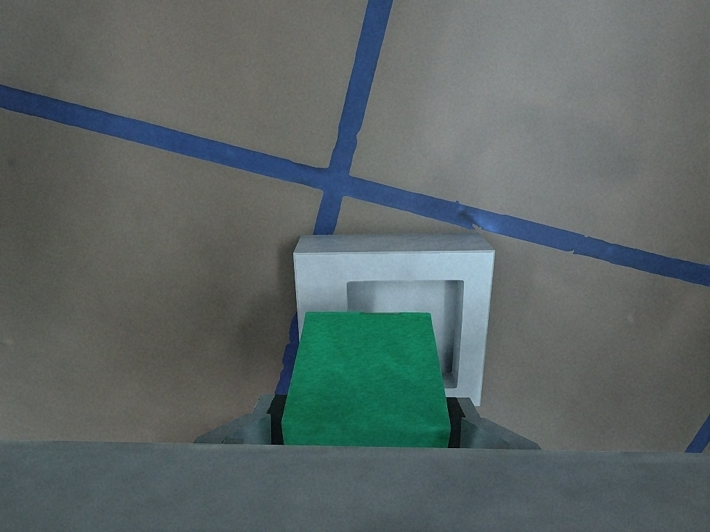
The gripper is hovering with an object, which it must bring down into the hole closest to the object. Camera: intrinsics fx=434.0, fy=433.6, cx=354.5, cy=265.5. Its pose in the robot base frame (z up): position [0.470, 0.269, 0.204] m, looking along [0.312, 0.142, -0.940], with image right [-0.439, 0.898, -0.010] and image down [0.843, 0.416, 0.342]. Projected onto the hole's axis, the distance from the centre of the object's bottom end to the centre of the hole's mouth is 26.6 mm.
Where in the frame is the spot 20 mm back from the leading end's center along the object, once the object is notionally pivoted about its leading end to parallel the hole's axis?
x=368, y=394
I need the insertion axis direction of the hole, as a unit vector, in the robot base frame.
[0.00, 0.00, -1.00]
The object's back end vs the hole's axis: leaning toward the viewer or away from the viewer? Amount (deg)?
11° away
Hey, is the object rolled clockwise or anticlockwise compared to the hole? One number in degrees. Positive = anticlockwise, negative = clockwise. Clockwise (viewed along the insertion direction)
-1
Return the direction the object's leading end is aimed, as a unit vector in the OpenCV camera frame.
[0.01, -0.52, 0.85]
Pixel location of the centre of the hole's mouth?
x=403, y=337
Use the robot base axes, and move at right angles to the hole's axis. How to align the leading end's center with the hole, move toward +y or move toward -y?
+y
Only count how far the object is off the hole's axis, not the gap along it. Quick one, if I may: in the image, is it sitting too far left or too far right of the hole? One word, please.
left
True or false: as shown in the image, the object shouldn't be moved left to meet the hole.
True
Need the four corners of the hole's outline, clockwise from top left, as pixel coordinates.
x=345, y=280, x=465, y=279, x=457, y=388, x=348, y=389
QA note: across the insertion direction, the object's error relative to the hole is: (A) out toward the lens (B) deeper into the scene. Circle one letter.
A
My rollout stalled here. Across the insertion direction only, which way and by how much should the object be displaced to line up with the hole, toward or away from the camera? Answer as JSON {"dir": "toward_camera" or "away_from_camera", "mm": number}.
{"dir": "away_from_camera", "mm": 5.2}
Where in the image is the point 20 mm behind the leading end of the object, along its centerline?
x=368, y=403
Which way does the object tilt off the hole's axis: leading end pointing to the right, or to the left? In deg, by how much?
1° right
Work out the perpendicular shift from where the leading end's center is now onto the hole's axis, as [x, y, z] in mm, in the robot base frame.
[-4.8, 16.8, 0.0]
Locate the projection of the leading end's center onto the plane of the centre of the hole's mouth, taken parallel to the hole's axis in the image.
x=366, y=331
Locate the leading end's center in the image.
x=367, y=363
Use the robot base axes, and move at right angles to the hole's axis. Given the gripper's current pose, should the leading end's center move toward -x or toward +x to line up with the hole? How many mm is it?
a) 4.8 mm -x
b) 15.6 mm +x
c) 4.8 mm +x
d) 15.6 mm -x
a
